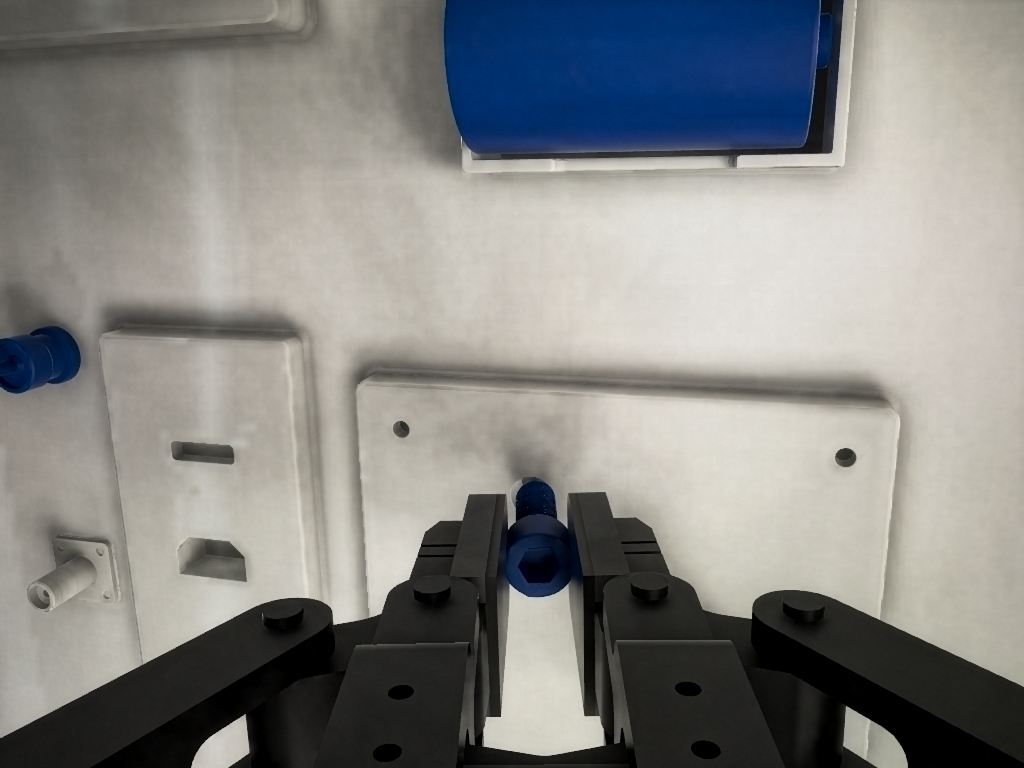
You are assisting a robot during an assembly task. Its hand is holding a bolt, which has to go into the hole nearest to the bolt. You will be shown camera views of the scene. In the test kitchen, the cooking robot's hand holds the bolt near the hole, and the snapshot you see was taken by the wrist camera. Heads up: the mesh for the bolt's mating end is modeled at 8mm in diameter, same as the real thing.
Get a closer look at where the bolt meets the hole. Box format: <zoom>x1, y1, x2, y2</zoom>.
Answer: <zoom>450, 420, 600, 570</zoom>
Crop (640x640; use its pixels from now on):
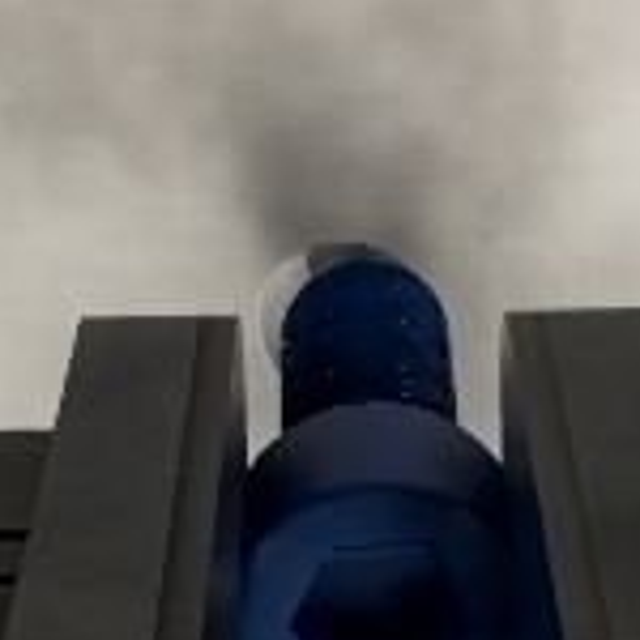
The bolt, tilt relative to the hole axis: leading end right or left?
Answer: Left
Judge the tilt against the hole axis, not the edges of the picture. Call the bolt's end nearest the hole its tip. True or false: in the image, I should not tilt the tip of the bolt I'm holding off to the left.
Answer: True
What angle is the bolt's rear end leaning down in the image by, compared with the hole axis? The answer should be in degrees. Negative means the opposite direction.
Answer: +2.5
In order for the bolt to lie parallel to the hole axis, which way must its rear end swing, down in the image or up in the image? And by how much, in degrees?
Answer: 2.5° up
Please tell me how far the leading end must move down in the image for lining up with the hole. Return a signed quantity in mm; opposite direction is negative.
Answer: +2
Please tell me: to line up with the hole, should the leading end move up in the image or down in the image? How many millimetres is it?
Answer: 2 mm down
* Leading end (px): (364, 335)
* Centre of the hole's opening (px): (347, 328)
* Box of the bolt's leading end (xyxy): [279, 256, 449, 413]
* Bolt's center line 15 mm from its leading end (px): (372, 477)
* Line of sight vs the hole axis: 25.5°
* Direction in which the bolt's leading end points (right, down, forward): [0.00, -0.29, 0.96]
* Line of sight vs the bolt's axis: 24.5°
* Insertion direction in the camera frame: [0.26, -0.24, 0.94]
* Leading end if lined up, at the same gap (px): (324, 365)
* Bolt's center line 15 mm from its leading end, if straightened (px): (286, 458)
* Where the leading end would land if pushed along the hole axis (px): (387, 299)
